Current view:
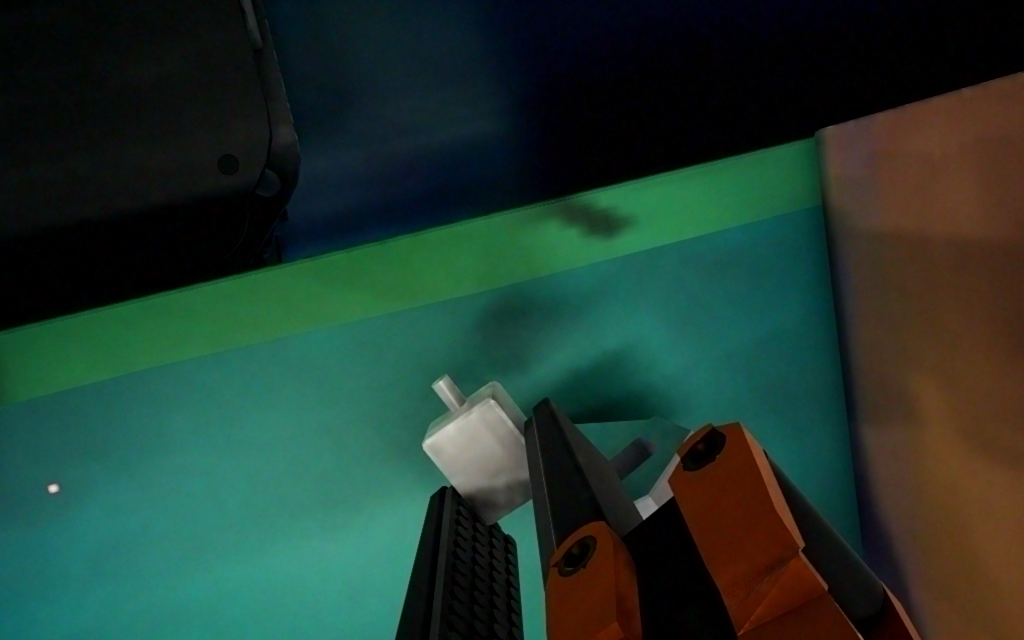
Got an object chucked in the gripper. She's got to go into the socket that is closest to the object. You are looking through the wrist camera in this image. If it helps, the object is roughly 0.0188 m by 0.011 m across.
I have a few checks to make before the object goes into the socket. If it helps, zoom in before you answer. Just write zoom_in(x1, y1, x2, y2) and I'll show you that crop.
zoom_in(410, 200, 850, 640)
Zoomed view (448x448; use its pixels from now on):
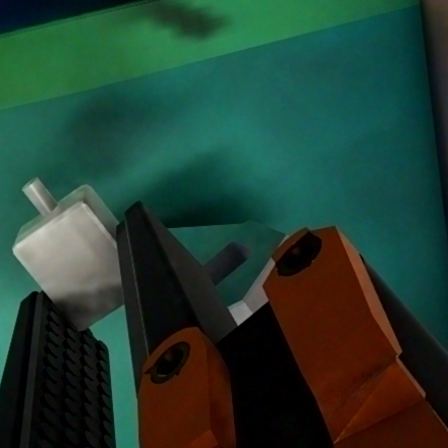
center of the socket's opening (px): (208,275)
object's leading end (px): (116,299)
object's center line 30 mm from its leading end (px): (28,188)
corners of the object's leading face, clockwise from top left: (82,309), (153,264), (153,288), (78,336)
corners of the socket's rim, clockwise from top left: (164,297), (233,240), (255,252), (181,314)
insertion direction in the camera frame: [0.59, 0.79, 0.16]
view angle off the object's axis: 69°
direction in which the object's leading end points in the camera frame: [0.60, 0.78, 0.17]
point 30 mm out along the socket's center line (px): (132,175)
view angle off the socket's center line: 68°
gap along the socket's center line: 15.0 mm
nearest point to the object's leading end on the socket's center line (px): (171,226)
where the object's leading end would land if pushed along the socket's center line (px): (158,352)
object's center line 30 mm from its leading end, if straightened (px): (28,187)

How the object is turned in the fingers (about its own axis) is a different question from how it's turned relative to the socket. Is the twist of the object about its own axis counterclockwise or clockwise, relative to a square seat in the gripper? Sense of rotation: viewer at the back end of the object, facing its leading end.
clockwise

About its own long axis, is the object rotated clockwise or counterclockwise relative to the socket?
clockwise

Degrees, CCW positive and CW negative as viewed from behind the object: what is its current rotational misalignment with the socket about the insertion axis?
-19°

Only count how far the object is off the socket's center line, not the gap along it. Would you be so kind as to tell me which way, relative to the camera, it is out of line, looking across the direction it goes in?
Toward the camera

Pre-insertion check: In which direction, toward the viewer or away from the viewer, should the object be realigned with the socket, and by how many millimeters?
Away from the viewer, 15.7 mm

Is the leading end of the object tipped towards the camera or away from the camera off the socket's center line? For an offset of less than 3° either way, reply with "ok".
ok
